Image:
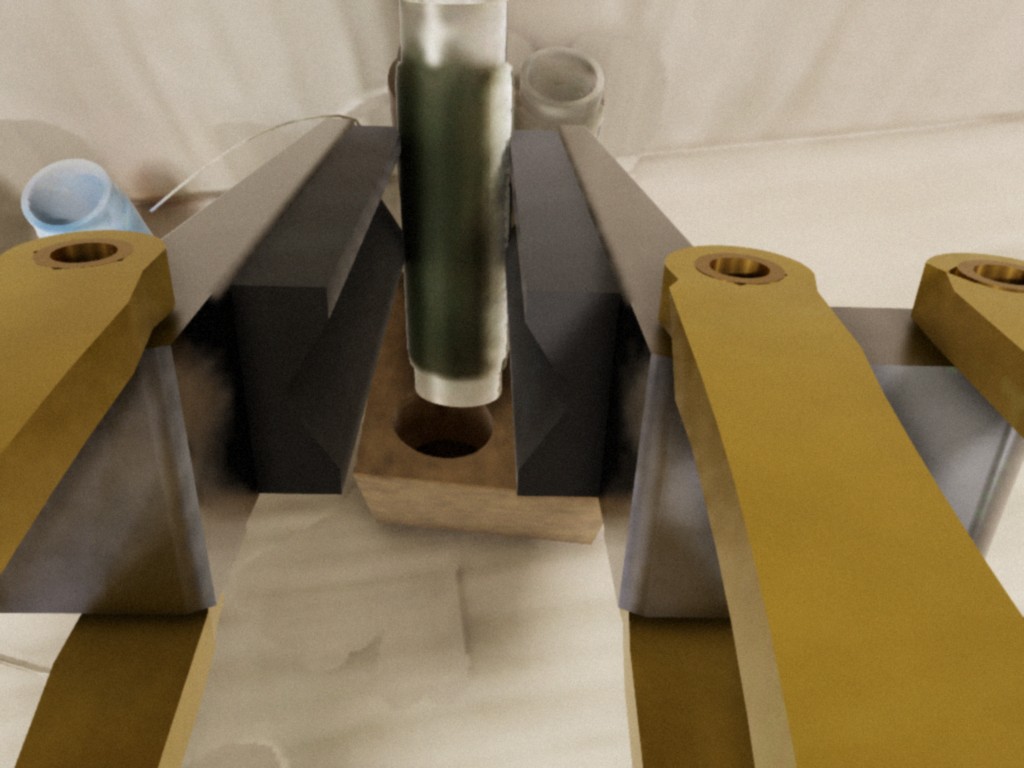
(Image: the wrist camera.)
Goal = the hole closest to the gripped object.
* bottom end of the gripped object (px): (458,389)
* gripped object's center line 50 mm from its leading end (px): (454,93)
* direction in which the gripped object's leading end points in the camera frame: [-0.02, 0.86, 0.51]
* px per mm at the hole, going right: 5.6
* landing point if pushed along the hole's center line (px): (459,398)
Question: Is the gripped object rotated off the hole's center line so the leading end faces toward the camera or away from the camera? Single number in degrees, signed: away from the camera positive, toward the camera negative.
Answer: -36
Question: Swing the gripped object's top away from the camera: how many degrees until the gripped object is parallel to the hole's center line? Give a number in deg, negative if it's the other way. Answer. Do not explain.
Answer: -36
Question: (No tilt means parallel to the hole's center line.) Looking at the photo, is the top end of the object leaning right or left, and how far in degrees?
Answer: Right, 4°
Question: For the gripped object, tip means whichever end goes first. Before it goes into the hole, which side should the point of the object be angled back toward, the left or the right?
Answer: It should be angled back toward the right.
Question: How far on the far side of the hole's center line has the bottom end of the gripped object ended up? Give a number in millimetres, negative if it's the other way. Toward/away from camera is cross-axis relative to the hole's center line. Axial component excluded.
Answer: 4.0
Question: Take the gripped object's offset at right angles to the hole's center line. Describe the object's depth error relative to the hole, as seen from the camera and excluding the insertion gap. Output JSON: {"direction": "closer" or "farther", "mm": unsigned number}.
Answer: {"direction": "farther", "mm": 4.0}
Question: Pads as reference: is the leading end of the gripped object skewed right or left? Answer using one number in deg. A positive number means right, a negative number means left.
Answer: 1
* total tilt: 36°
